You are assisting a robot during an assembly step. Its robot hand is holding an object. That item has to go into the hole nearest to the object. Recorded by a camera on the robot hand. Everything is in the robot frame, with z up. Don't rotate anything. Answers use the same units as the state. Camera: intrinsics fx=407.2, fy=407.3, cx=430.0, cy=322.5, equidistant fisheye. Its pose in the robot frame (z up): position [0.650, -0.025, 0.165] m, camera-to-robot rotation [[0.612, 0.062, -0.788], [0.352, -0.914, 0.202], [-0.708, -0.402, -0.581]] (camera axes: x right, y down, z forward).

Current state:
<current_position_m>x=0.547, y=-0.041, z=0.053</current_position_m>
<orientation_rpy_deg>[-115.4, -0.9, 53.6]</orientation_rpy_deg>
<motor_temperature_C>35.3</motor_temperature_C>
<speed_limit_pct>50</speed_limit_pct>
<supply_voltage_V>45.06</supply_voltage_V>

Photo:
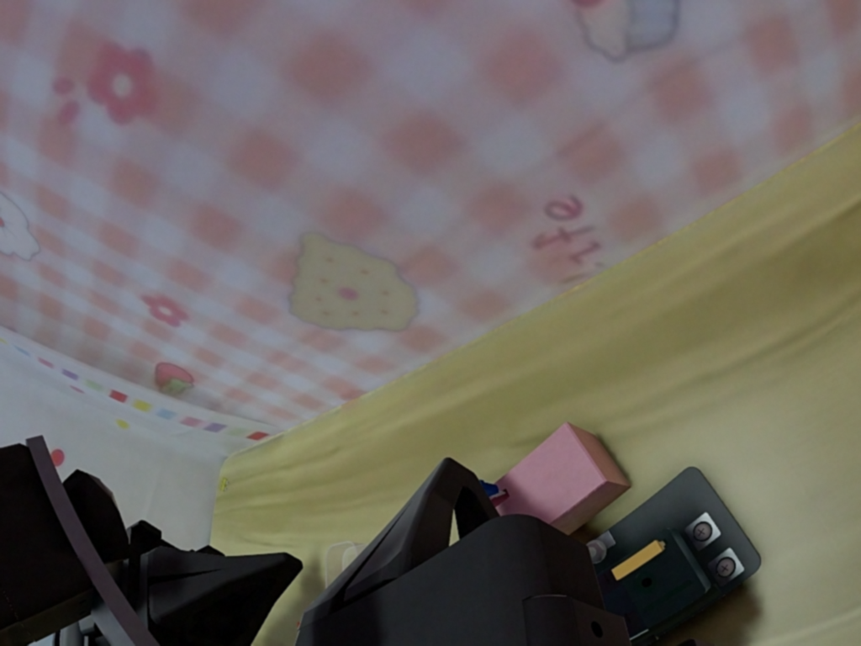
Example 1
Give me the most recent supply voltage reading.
45.06 V
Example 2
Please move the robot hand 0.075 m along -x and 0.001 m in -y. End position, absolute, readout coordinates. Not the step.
x=0.472, y=-0.042, z=0.053
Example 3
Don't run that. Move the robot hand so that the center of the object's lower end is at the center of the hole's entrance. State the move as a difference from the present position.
x=0.001, y=-0.003, z=0.000
